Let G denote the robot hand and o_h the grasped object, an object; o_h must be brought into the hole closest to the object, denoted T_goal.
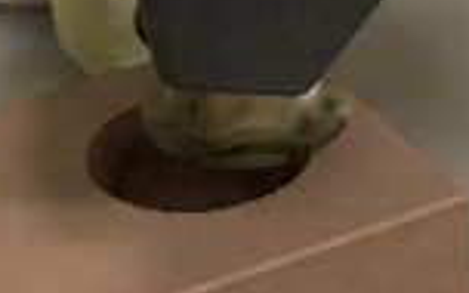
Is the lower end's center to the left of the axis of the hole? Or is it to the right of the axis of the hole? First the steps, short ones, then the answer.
Lower end at [246, 112], hole at [200, 148]
Gap along the axis ≈ 2.7 mm
Pushed straight in, it lands at [248, 136]
Its miss has a component of 48.9 px right
Scale that way ≈ 10.21 px/mm
Offset = 48.9 / 10.21 = 4.8 mm
=> Right
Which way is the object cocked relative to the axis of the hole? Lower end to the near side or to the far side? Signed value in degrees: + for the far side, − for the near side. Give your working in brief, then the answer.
If it were straight, the object would be seen about 59° from end-on
It's seen about 59° from end-on
Its back end leans 59 - 59 = 0°
=> 0
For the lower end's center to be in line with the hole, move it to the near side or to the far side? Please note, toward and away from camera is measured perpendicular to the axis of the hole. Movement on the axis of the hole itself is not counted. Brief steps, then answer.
Lower end at [246, 112], hole at [200, 148]
Gap along the axis ≈ 2.7 mm
Pushed straight in, it lands at [248, 136]
Its miss has a component of 7.7 px to the far side
Scale that way ≈ 5.32 px/mm
Offset = 7.7 / 5.32 = 1.4 mm
=> Near side
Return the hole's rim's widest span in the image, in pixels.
231
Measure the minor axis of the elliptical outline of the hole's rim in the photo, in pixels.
120
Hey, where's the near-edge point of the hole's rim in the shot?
[204, 211]
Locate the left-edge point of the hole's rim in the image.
[84, 159]
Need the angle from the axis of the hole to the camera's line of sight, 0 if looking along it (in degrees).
59
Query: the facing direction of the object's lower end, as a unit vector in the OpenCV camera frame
[0.04, 0.90, 0.44]
